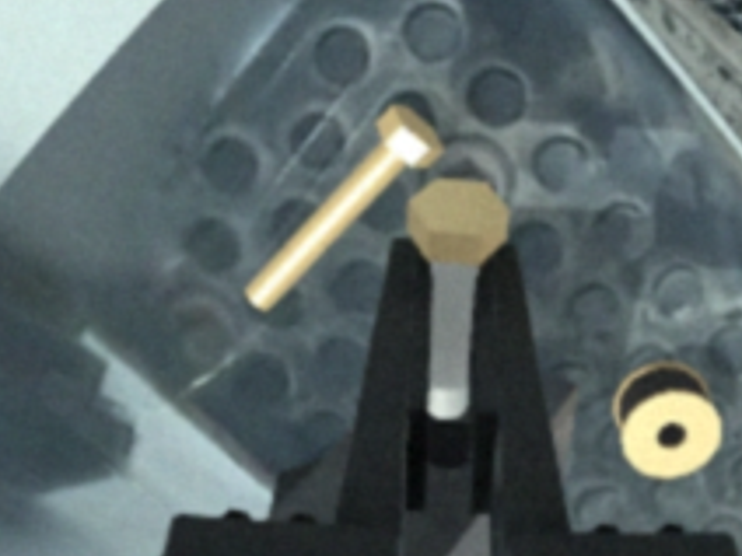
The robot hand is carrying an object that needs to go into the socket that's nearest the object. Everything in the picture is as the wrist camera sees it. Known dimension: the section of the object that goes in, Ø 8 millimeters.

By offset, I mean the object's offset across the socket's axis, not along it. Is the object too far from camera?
No
